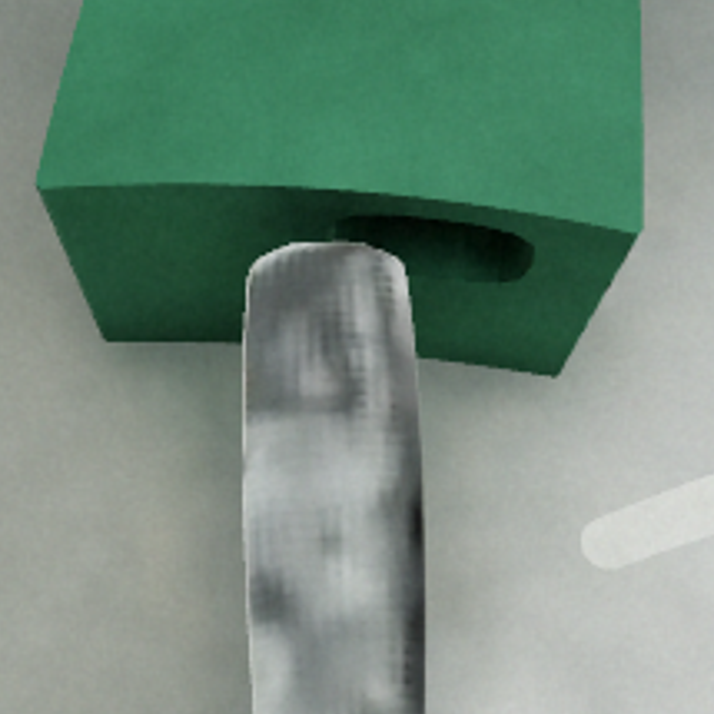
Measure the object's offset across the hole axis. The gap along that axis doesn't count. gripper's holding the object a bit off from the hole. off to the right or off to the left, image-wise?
to the left
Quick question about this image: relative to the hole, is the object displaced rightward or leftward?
It's displaced leftward.
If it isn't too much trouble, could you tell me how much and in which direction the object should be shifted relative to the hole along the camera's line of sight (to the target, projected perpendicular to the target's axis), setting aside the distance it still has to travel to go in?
2.2 mm away from the camera
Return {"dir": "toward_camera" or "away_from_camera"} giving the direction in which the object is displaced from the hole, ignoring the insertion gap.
{"dir": "toward_camera"}
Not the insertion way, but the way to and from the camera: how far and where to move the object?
2.2 mm farther from the camera
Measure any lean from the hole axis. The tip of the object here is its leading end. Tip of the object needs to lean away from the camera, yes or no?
No
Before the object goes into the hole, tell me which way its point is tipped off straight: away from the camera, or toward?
Away
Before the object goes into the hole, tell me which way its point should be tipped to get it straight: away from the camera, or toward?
Toward
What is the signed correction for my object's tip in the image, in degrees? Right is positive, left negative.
6.4°
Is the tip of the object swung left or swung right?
It's swung left.
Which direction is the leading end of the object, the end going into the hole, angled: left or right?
left
